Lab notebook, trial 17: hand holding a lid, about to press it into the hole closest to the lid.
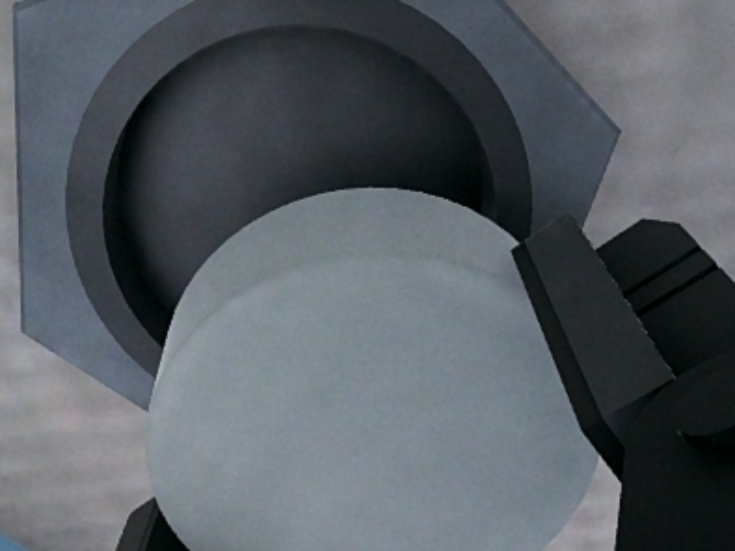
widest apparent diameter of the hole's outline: 394 px
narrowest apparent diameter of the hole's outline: 375 px
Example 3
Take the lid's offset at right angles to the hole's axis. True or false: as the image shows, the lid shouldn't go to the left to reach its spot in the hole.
False
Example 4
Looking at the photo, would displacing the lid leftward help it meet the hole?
Yes
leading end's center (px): (364, 378)
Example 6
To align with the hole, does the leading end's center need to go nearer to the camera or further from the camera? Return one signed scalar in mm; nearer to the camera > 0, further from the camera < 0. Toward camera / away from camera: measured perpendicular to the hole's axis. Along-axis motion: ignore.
11
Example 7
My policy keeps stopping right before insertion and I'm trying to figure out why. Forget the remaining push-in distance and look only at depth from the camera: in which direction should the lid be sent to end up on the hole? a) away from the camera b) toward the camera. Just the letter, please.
b
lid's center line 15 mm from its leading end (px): (372, 451)
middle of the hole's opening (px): (300, 240)
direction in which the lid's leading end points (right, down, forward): [-0.02, -0.62, 0.79]
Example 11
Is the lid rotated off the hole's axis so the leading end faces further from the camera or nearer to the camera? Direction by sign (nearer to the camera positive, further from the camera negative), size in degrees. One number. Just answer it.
1
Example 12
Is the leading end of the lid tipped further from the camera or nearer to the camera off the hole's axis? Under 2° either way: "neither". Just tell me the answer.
neither
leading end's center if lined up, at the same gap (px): (300, 302)
